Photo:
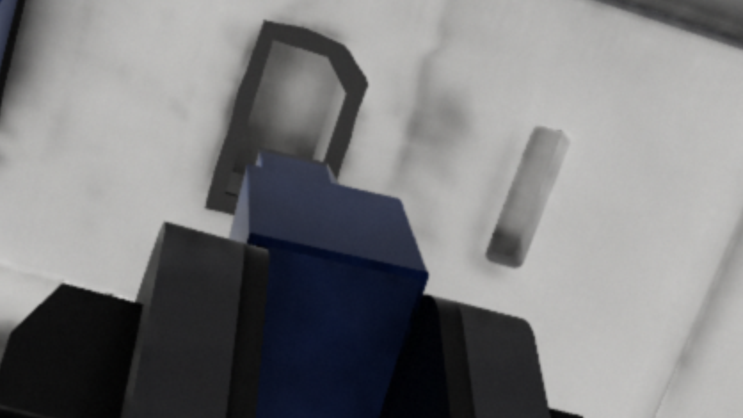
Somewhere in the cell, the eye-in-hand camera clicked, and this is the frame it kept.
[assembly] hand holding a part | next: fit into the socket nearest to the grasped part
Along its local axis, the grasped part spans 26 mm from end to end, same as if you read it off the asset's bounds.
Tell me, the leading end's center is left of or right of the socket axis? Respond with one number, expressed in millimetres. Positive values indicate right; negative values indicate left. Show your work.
Leading end at x=286, y=253, socket at x=289, y=130
Gap along the axis ≈ 35.3 mm
Pushed straight in, it lands at x=274, y=148
Its miss has a component of 16.0 px left
Scale that way ≈ 8.9 px/mm
Offset = 16.0 / 8.9 = 1.8 mm
So: -1.8
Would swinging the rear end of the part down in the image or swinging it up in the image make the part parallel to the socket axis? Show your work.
Leading end at x=286, y=253
20 mm back along its center line: x=296, y=359
If it were straight, that would be at x=297, y=348
The difference has a component of 10.5 px down in the image
At about 12.96 px/mm, that's 10.5 / 12.96 = 0.8 mm
Its rear end leans asin(0.8 / 20) = 2° that way, so its leading end points up in the image
So: up
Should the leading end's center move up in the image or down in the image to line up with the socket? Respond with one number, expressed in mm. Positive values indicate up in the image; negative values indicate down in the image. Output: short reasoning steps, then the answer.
Leading end at x=286, y=253, socket at x=289, y=130
Gap along the axis ≈ 35.3 mm
Pushed straight in, it lands at x=274, y=148
Its miss has a component of 17.3 px down in the image
Scale that way ≈ 8.64 px/mm
Offset = 17.3 / 8.64 = 2.0 mm
So: 2.0
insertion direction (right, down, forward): [-0.08, -0.31, 0.95]
